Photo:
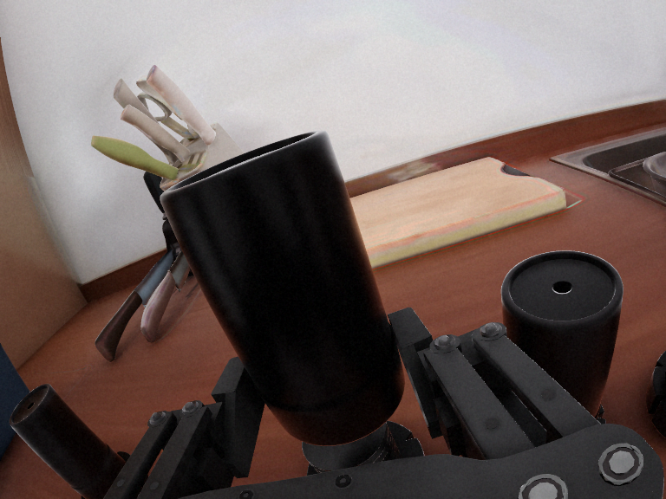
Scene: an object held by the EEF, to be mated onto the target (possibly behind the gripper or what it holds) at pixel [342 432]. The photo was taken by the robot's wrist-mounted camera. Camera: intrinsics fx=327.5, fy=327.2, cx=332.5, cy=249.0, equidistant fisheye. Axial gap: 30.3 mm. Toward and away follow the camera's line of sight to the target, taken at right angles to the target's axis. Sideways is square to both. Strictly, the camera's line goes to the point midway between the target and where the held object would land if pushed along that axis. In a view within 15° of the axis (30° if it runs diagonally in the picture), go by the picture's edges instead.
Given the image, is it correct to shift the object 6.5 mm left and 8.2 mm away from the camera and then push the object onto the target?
Not yet. Swing the object's top 3° away from the camera, pivoting on its bottom. Then make that move, and slide it straight on.
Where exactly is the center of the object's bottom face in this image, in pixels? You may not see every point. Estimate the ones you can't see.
(338, 389)
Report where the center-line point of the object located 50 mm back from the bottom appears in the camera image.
(279, 256)
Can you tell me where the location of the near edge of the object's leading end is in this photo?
(367, 436)
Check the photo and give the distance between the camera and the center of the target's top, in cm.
13.6 cm
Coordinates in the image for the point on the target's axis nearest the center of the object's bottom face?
(313, 384)
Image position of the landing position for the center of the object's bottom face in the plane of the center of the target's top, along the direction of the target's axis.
(364, 438)
